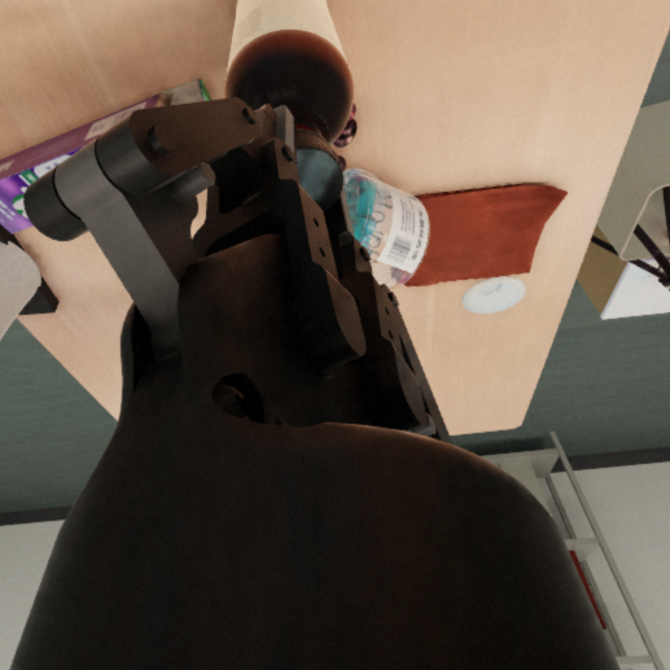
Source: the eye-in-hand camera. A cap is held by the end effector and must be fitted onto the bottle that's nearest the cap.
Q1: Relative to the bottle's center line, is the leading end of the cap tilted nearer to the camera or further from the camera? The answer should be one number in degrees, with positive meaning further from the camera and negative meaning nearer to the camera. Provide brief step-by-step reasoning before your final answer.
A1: If it were straight, the cap would be seen about 39° from end-on
It's seen about 27° from end-on
Its rear end leans 39 - 27 = 12° nearer to the camera, so its leading end points further from the camera
Answer: +12
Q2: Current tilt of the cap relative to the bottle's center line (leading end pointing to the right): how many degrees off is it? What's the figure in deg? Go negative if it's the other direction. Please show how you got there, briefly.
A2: Leading end at (295, 165)
10 mm back along its center line: (299, 176)
If it were straight, that would be at (296, 182)
The difference has a component of 3.4 px to the right
At about 2.7 px/mm, that's 3.4 / 2.7 = 1.3 mm
Its rear end leans asin(1.3 / 10) = 7° that way, so its leading end points to the left
Answer: -7
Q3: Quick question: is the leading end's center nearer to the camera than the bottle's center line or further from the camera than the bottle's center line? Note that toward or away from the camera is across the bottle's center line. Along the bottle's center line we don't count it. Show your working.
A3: Leading end at (295, 165), bottle at (292, 139)
Gap along the axis ≈ 24.7 mm
Pushed straight on, it lands at (292, 129)
Its miss has a component of 9.7 px nearer to the camera
Scale that way ≈ 1.89 px/mm
Offset = 9.7 / 1.89 = 5.1 mm
Answer: nearer
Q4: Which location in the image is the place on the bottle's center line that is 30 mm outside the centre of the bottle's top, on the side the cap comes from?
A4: (296, 184)
